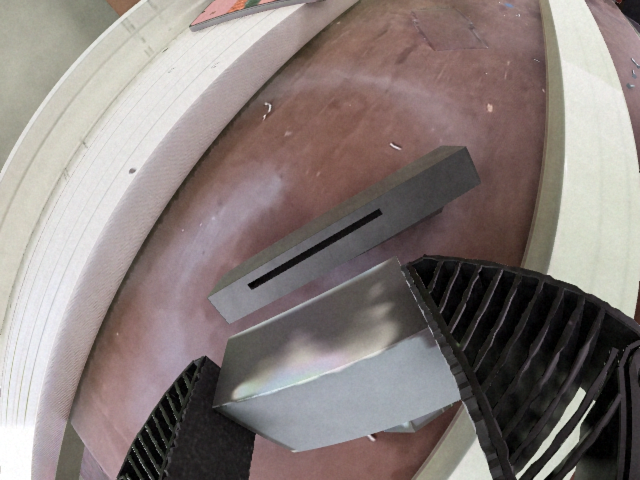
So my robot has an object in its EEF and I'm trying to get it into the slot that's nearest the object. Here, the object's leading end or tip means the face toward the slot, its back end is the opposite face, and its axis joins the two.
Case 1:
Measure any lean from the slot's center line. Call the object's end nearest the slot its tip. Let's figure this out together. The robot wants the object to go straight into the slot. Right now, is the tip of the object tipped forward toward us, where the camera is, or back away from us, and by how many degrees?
Forward toward us, 8 degrees.

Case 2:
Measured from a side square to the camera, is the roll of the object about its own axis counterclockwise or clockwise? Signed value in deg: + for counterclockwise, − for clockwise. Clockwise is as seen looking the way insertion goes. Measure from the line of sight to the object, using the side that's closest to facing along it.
36

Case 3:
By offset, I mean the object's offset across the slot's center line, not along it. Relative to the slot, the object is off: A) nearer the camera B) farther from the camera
B

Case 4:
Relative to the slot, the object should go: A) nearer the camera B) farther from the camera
A
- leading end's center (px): (303, 305)
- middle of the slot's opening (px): (311, 252)
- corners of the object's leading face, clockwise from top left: (228, 336), (395, 254), (398, 260), (232, 340)
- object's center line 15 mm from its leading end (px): (302, 345)
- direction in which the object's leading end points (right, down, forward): [-0.02, -0.46, 0.89]
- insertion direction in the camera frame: [0.02, -0.32, 0.95]
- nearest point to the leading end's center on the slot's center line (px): (306, 289)
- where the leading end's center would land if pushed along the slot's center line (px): (309, 265)
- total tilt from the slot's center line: 9 degrees
